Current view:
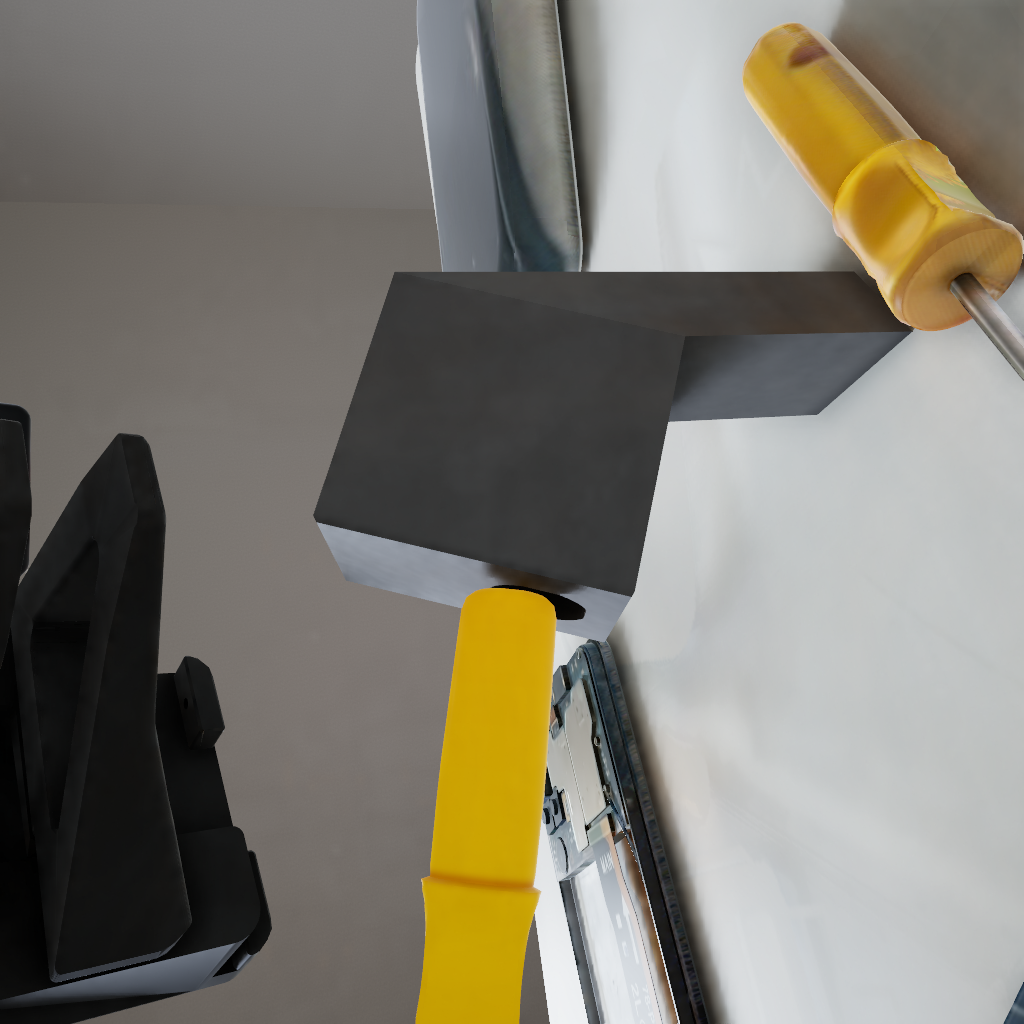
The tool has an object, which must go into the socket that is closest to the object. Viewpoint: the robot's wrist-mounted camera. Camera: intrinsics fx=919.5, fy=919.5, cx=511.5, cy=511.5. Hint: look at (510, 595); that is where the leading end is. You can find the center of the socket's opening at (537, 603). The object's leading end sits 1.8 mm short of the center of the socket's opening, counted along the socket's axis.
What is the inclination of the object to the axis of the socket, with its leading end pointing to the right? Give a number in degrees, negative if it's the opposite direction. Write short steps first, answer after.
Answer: Leading end at (510, 595)
30 mm back along its center line: (483, 875)
If it were straight, that would be at (443, 868)
The difference has a component of 39.8 px to the right
At about 9.64 px/mm, that's 39.8 / 9.64 = 4.1 mm
Its back end leans asin(4.1 / 30) = 8° that way, so its leading end points to the left
=> -8

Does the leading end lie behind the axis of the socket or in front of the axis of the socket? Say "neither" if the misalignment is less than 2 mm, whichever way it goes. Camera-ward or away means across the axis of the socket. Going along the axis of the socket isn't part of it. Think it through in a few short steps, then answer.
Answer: Leading end at (510, 595), socket at (537, 603)
Gap along the axis ≈ 1.8 mm
Pushed straight in, it lands at (514, 581)
Its miss has a component of 16.2 px toward the viewer
Scale that way ≈ 2.22 px/mm
Offset = 16.2 / 2.22 = 7.3 mm
=> in front

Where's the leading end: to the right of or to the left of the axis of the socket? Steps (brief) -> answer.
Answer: Leading end at (510, 595), socket at (537, 603)
Gap along the axis ≈ 1.8 mm
Pushed straight in, it lands at (514, 581)
Its miss has a component of 27.4 px to the left
Scale that way ≈ 8.41 px/mm
Offset = 27.4 / 8.41 = 3.3 mm
=> left
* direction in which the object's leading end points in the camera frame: [0.10, -0.94, 0.32]
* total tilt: 8°
